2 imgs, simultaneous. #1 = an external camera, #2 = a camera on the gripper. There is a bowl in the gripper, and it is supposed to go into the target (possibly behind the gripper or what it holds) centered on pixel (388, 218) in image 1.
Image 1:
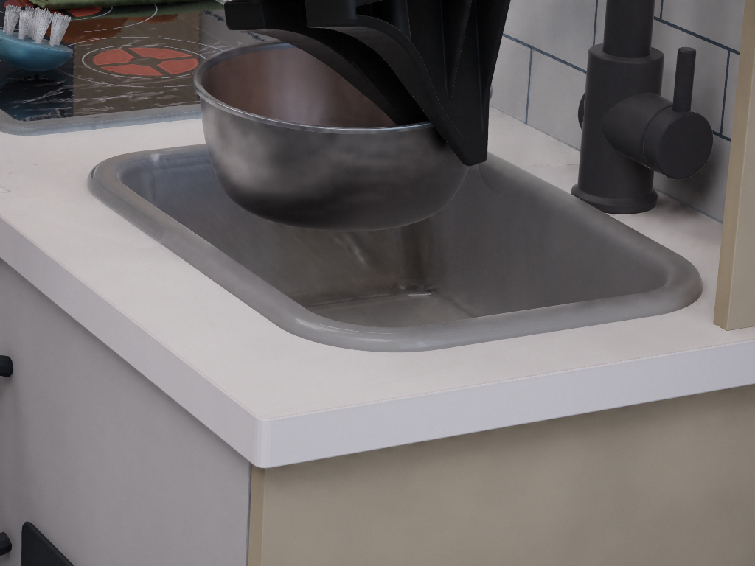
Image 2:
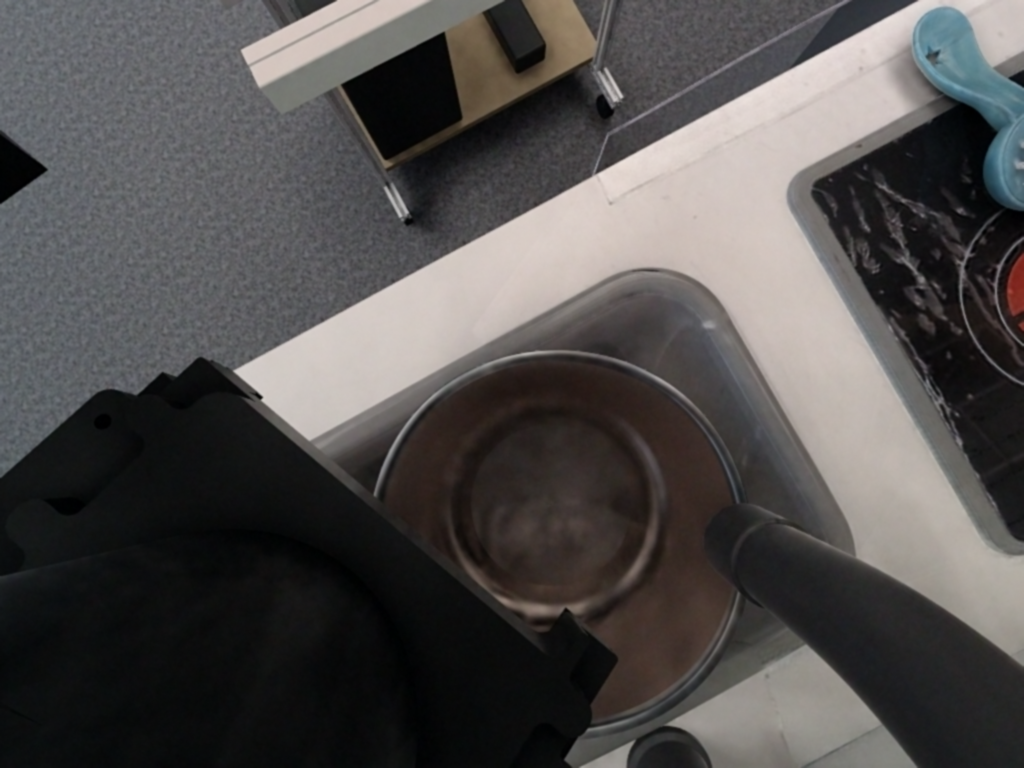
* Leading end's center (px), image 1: (338, 197)
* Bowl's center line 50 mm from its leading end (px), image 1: (342, 79)
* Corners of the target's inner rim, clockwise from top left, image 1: (91, 161), (423, 125), (713, 280), (343, 336)
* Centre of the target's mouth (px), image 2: (545, 547)
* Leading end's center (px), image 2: (549, 504)
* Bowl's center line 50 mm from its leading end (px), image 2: (555, 541)
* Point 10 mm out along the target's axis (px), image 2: (547, 555)
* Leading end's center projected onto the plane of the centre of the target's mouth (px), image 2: (548, 500)
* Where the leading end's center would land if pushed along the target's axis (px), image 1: (337, 215)
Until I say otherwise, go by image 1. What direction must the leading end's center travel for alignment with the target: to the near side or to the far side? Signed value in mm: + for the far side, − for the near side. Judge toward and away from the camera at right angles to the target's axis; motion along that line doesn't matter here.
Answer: -0.7
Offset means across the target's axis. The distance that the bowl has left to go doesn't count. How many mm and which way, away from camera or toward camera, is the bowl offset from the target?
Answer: 0.7 mm away from the camera.
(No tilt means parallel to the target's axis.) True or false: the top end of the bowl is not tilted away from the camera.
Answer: True
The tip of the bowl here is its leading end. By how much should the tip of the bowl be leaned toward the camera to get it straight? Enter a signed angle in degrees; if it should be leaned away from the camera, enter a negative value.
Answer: 2°
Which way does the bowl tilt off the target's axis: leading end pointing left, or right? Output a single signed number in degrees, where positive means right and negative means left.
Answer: 1
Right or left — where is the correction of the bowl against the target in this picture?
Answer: Right
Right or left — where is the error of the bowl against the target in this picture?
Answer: Left
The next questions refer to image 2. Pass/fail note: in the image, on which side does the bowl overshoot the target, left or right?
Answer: Right
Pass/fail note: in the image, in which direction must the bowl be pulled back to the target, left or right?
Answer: Left
